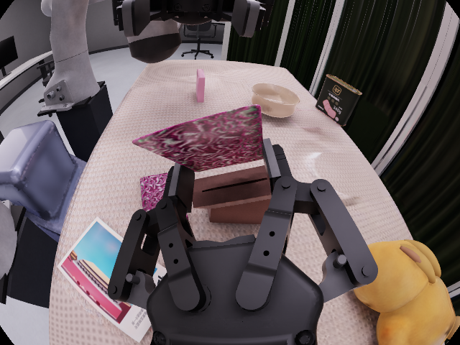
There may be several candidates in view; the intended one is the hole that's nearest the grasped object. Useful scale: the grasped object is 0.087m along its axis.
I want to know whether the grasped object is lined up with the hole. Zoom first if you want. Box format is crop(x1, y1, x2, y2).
crop(150, 70, 300, 220)
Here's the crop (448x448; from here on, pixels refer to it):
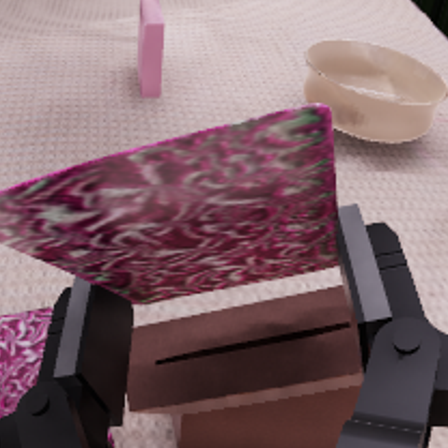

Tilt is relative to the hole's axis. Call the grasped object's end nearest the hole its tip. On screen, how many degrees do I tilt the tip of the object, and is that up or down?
2°, down

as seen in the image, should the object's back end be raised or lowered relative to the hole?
it should be raised.

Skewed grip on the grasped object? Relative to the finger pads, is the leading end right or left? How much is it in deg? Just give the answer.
0°

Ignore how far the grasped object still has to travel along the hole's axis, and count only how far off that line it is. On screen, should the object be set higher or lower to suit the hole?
lower

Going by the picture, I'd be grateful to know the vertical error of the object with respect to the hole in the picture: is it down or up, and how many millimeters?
Up, 15 mm

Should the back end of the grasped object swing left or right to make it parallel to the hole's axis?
Left

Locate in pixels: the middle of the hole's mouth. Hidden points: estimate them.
(249, 344)

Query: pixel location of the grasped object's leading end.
(237, 286)

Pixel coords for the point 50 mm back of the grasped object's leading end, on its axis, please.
(187, 234)

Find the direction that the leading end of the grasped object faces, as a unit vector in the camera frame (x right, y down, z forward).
[0.18, 0.16, 0.97]

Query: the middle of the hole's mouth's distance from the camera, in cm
16.2 cm

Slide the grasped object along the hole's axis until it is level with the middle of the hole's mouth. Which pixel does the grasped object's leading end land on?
(246, 294)

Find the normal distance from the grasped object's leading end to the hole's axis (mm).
15 mm
